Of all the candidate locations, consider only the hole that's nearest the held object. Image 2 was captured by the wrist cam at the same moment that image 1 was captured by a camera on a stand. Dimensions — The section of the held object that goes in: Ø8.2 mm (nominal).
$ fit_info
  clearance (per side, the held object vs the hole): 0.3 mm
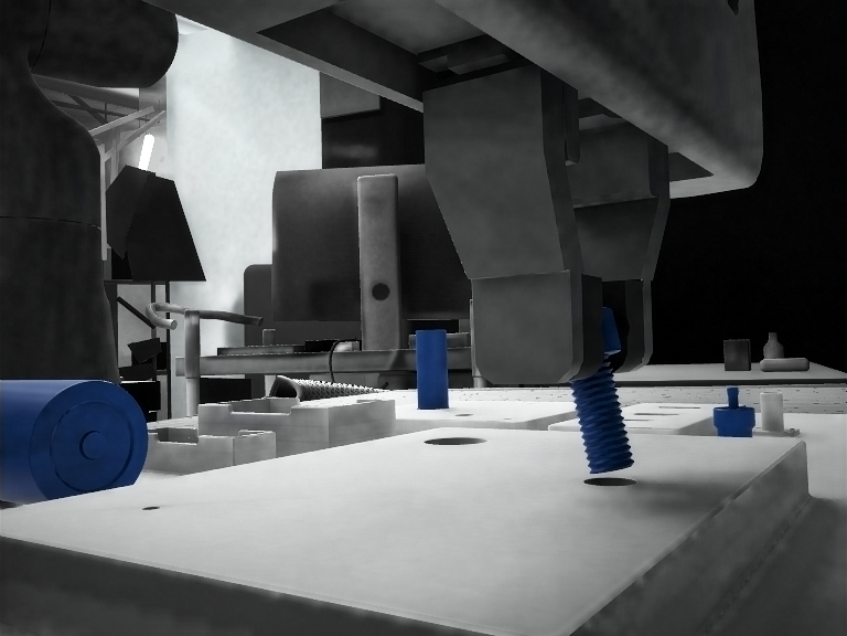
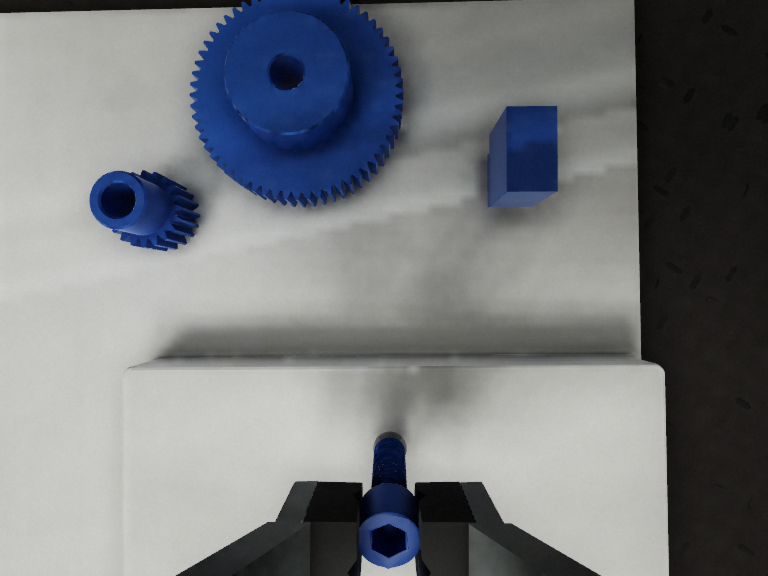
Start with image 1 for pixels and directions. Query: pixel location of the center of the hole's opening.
[610, 481]
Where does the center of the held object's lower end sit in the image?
[612, 469]
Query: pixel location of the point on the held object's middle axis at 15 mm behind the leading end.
[593, 386]
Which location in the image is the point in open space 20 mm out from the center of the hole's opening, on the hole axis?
[605, 369]
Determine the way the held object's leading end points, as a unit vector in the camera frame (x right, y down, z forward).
[0.19, 0.97, -0.15]
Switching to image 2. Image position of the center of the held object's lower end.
[389, 450]
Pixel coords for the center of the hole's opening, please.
[390, 448]
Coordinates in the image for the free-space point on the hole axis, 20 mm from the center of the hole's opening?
[389, 486]
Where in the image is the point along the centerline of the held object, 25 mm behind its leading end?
[388, 526]
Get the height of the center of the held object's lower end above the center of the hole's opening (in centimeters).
0.21 cm
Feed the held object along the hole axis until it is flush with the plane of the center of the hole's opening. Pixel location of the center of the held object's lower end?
[389, 446]
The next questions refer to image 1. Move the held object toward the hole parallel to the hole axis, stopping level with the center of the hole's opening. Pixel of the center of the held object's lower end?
[612, 481]
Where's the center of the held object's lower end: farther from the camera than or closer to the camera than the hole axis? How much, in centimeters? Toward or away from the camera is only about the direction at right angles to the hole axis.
0.00 cm
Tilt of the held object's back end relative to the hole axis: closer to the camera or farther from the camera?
Farther
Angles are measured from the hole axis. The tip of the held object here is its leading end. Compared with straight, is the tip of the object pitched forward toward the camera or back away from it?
The tip is pitched forward toward the camera.
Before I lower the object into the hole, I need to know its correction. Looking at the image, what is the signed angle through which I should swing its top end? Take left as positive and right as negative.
-10.7°
